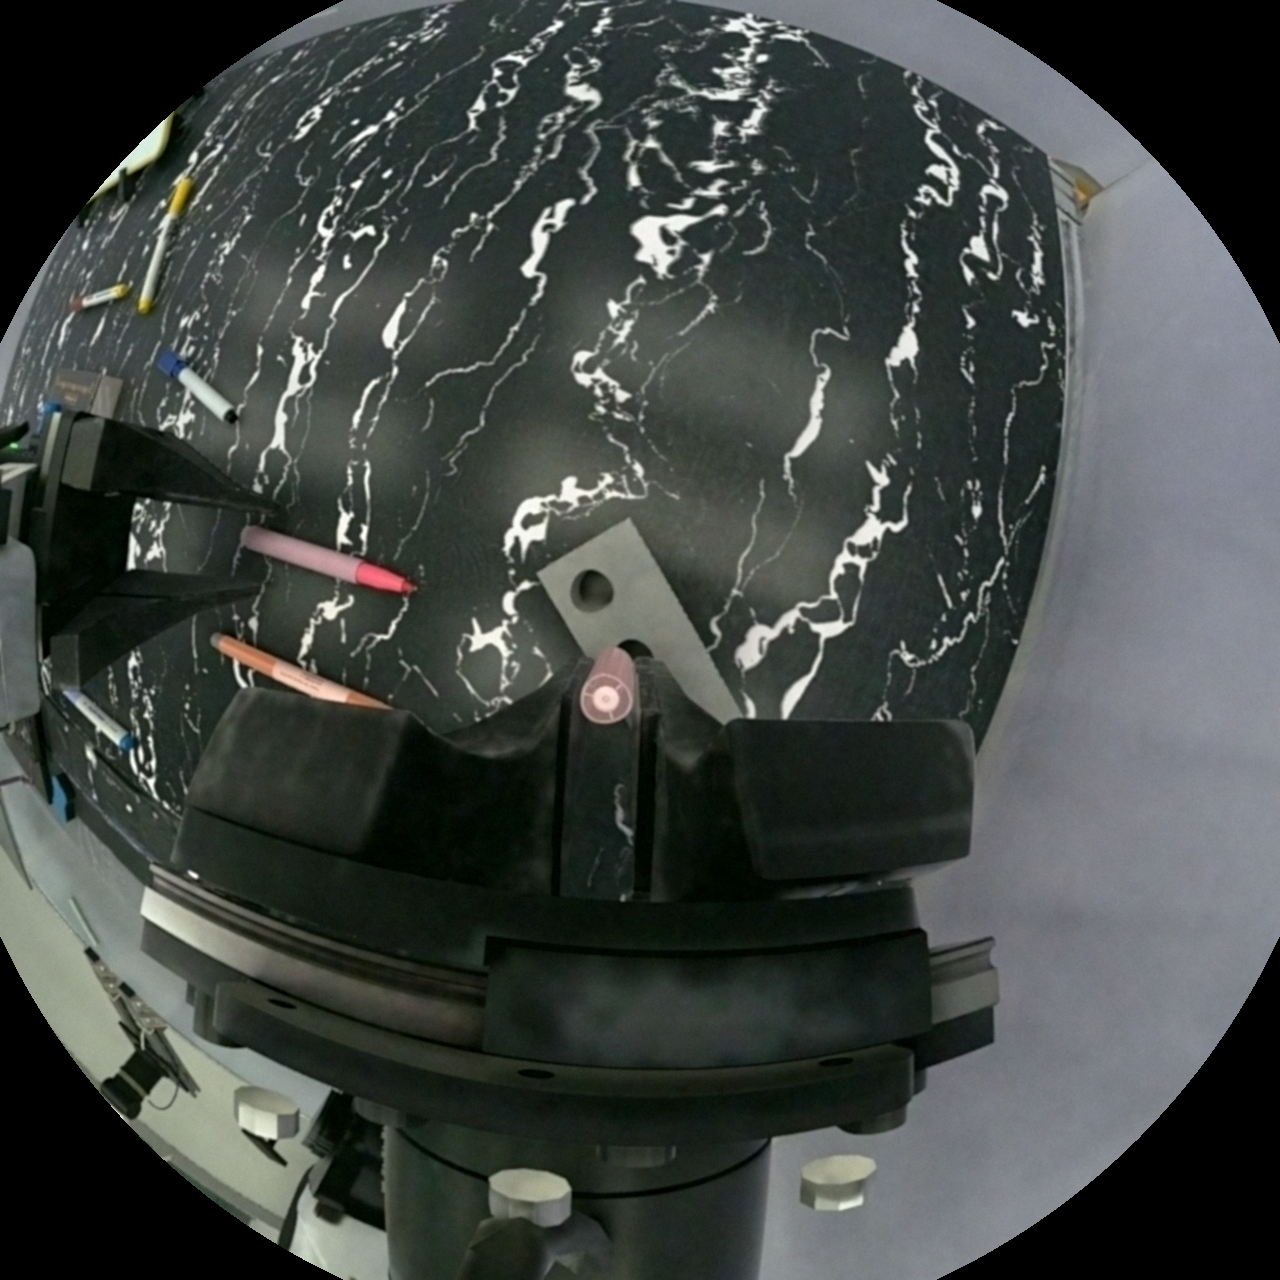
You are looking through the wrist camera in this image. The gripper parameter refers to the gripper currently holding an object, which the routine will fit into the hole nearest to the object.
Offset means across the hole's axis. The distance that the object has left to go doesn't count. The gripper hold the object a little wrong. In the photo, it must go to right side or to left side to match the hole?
Right side

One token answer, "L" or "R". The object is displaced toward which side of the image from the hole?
L

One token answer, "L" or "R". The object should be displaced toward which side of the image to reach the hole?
R
